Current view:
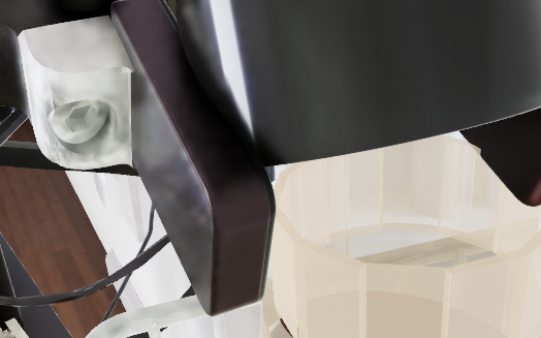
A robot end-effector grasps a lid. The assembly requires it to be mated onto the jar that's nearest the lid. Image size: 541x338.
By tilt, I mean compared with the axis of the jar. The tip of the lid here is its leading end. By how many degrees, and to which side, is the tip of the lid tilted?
12° to the right
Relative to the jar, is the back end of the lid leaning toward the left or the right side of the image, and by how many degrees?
Toward the left side, 12 degrees
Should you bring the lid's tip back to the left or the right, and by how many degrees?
The left, 12°
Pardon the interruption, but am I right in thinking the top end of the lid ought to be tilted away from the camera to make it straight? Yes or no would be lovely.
No
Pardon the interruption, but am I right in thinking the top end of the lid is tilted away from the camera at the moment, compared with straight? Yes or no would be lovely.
Yes
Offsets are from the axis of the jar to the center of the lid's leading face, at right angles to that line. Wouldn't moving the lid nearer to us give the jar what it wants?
No
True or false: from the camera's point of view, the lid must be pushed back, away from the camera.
True
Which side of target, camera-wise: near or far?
Near.
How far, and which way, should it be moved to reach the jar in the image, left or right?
3.4 mm right
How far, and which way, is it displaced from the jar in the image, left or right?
3.4 mm left
